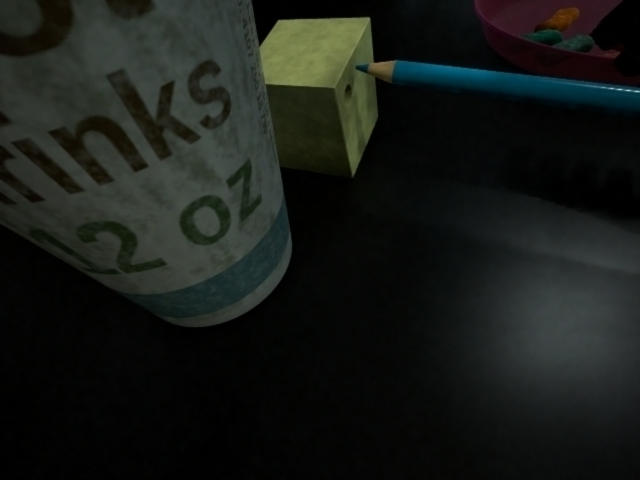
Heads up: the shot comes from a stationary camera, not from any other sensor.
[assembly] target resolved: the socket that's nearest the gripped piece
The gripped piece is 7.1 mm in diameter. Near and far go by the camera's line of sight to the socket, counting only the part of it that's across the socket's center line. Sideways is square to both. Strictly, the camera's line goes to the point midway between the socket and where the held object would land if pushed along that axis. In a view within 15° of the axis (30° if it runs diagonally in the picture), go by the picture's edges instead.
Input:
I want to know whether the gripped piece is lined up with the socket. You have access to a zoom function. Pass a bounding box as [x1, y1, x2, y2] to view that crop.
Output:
[320, 0, 450, 130]
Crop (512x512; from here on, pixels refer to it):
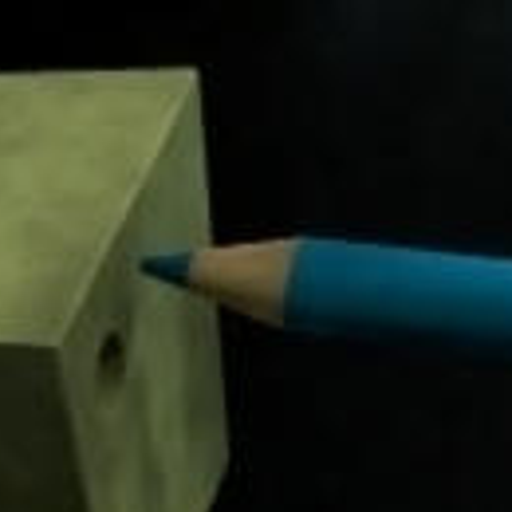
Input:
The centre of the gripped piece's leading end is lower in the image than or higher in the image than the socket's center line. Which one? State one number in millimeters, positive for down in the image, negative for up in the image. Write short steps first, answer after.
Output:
Leading end at [139, 264], socket at [110, 375]
Gap along the axis ≈ 2.5 mm
Pushed straight in, it lands at [113, 264]
Its miss has a component of 111.1 px up in the image
Scale that way ≈ 12.07 px/mm
Offset = 111.1 / 12.07 = 9.2 mm
Final answer: -9.2
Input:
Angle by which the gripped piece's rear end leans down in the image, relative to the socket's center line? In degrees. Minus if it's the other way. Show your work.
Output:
Leading end at [139, 264]
20 mm back along its center line: [359, 292]
If it were straight, that would be at [364, 271]
The difference has a component of 21.9 px down in the image
At about 13.55 px/mm, that's 21.9 / 13.55 = 1.6 mm
Its rear end leans asin(1.6 / 20) = 5° that way, so its leading end points up in the image
Final answer: 5
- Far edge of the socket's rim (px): [124, 374]
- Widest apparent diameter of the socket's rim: 89 px
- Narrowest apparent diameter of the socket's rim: 28 px
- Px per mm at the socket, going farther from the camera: 3.7
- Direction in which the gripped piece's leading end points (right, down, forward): [-0.89, -0.31, 0.35]
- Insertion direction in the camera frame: [-0.91, -0.22, 0.36]
